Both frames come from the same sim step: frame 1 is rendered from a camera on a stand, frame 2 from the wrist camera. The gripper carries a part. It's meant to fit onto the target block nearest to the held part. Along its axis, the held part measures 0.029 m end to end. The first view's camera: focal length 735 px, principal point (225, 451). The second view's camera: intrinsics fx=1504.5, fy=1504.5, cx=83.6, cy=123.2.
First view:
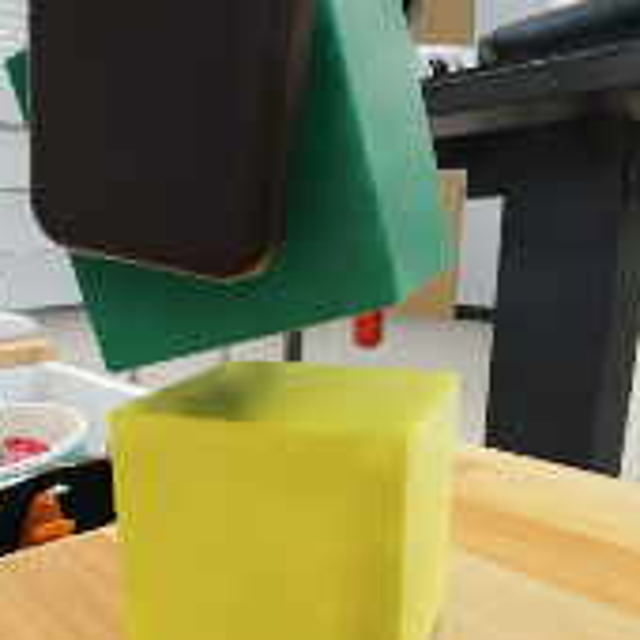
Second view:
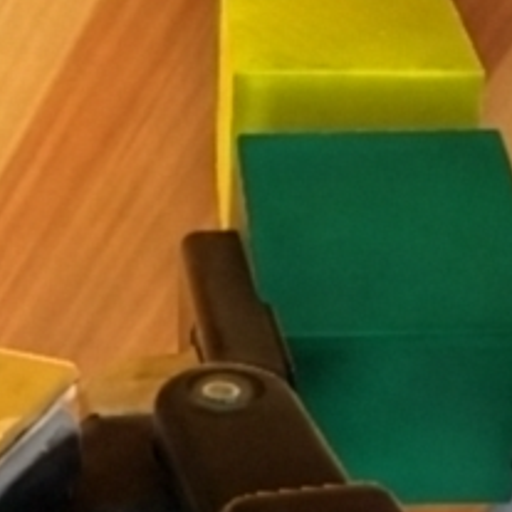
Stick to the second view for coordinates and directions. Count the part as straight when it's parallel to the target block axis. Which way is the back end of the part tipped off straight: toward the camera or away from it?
The back end is tipped away from the camera.

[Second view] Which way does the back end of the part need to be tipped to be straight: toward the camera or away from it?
The back end needs to be tipped toward the camera.

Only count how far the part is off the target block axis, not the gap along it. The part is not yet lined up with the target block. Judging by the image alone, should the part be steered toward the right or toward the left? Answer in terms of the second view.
Toward the right

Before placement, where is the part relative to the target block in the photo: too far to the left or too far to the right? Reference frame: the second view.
It's too far to the left.

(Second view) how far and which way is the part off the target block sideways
0.7 mm left
